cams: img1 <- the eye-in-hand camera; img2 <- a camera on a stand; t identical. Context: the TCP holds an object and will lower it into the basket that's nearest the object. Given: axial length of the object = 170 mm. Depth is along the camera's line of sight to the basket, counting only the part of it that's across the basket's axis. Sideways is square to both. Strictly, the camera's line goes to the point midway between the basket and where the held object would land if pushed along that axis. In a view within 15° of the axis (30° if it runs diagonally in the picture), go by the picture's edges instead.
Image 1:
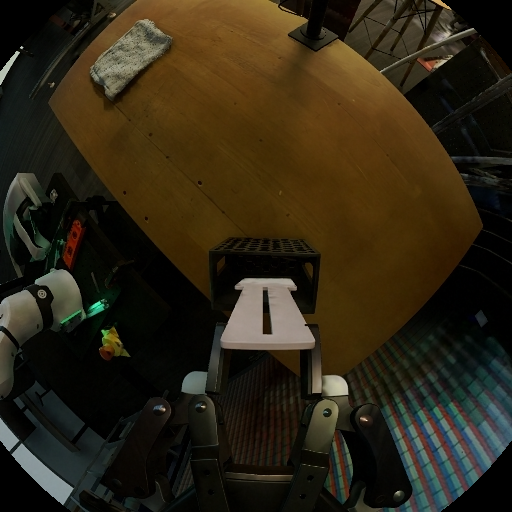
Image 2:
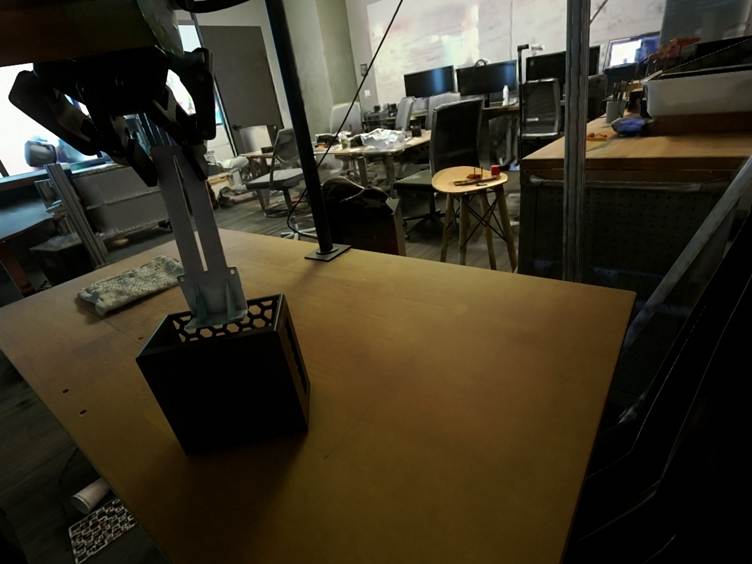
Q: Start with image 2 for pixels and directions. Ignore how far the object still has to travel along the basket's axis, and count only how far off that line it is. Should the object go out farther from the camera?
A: Yes
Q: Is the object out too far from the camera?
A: No
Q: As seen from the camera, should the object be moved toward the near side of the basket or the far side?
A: far
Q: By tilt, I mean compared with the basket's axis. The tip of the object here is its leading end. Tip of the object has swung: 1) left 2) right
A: 1
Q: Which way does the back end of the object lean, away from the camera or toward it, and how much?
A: Away from the camera, 8 degrees.
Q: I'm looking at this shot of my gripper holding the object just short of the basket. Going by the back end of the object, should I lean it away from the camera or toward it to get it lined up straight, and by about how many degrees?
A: Toward the camera, 8°
